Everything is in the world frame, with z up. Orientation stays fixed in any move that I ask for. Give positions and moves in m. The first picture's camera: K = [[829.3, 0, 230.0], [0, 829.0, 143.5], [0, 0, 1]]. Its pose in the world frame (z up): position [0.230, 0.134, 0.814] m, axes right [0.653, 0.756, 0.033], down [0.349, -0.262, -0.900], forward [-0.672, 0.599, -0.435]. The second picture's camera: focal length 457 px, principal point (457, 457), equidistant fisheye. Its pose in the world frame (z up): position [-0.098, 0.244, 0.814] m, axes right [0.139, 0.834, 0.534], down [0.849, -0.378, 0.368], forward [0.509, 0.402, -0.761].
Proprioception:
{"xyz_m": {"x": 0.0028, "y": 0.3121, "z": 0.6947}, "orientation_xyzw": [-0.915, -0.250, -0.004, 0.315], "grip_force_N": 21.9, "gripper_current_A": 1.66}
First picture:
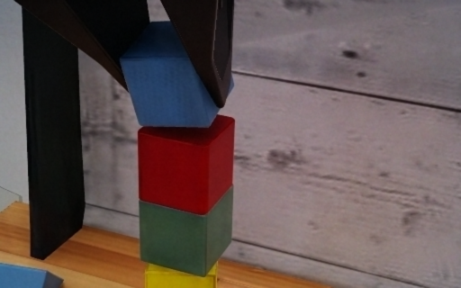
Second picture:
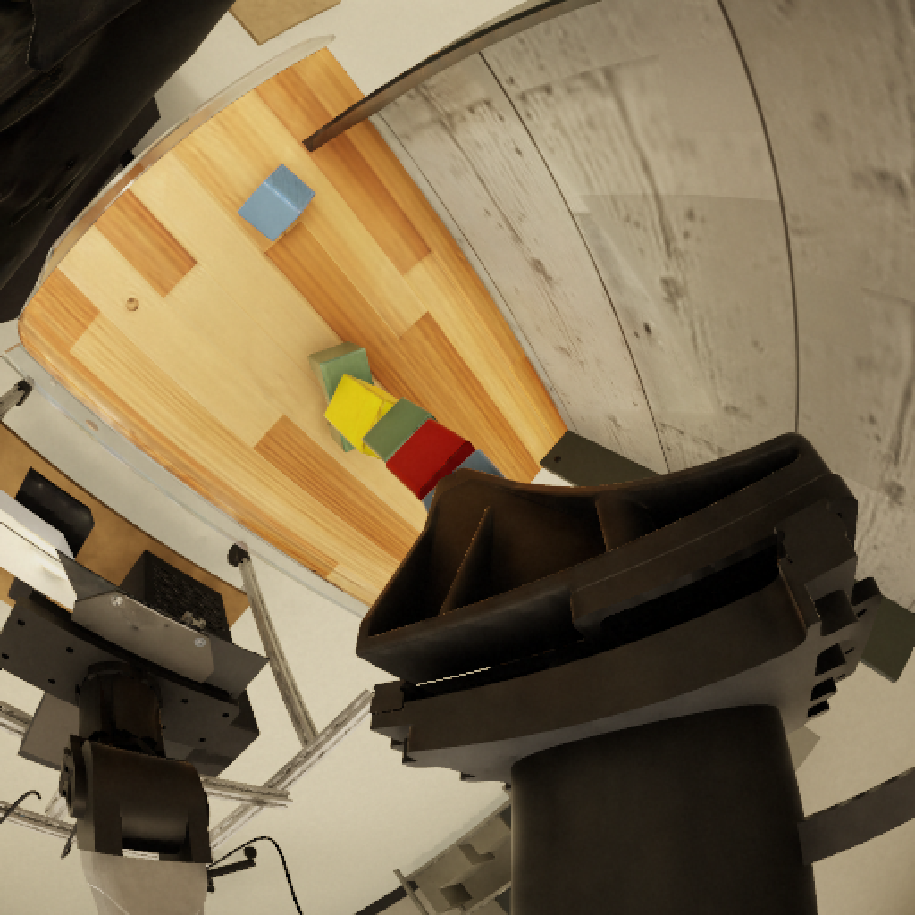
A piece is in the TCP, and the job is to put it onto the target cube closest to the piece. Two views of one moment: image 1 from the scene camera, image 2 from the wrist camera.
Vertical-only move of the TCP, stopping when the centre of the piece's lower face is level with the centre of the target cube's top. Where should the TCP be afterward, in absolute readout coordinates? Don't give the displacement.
{"x": 0.0028, "y": 0.3121, "z": 0.6873}

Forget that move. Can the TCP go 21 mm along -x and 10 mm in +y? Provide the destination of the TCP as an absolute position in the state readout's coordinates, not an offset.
{"x": -0.0182, "y": 0.3221, "z": 0.6947}
